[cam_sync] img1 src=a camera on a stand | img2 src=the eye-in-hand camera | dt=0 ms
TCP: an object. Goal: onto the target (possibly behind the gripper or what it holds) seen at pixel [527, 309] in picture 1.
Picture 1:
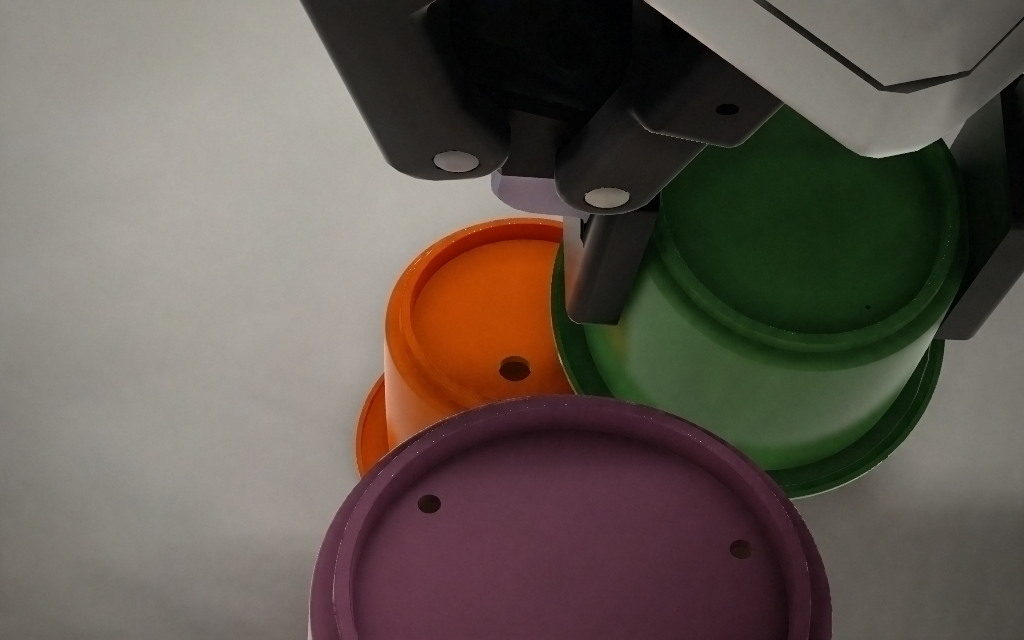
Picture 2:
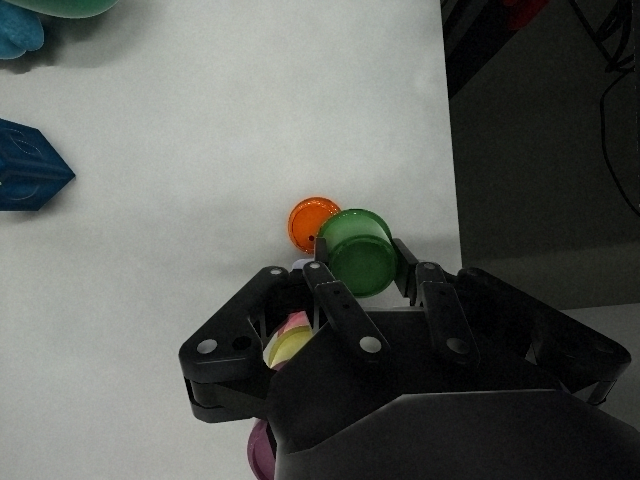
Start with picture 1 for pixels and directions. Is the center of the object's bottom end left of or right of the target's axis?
Right
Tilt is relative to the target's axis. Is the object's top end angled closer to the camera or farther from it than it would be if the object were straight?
It's angled closer to the camera.
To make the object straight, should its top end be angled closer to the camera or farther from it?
It should be angled farther from the camera.
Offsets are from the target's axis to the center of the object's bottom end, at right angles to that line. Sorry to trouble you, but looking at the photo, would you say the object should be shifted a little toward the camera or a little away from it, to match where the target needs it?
away
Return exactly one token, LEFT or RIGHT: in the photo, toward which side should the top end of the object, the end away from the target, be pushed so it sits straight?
LEFT
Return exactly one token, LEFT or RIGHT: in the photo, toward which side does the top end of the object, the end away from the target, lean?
RIGHT
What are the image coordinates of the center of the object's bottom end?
(746, 315)
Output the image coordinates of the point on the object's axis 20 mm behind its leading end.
(777, 255)
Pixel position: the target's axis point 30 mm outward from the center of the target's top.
(532, 164)
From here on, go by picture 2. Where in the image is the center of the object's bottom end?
(353, 244)
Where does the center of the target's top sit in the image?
(313, 228)
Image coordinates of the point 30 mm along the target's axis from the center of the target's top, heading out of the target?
(309, 230)
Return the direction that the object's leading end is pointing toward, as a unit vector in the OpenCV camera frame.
[-0.03, -0.39, 0.92]
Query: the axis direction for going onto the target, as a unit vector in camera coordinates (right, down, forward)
[0.06, -0.10, 0.99]
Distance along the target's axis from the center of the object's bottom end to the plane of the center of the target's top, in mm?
11.4 mm
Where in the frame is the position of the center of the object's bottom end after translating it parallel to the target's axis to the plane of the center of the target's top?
(352, 243)
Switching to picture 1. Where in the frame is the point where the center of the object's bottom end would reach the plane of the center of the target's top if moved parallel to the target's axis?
(738, 367)
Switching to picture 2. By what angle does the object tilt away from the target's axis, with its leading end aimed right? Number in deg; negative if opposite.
-5
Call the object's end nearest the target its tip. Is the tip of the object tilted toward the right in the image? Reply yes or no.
no
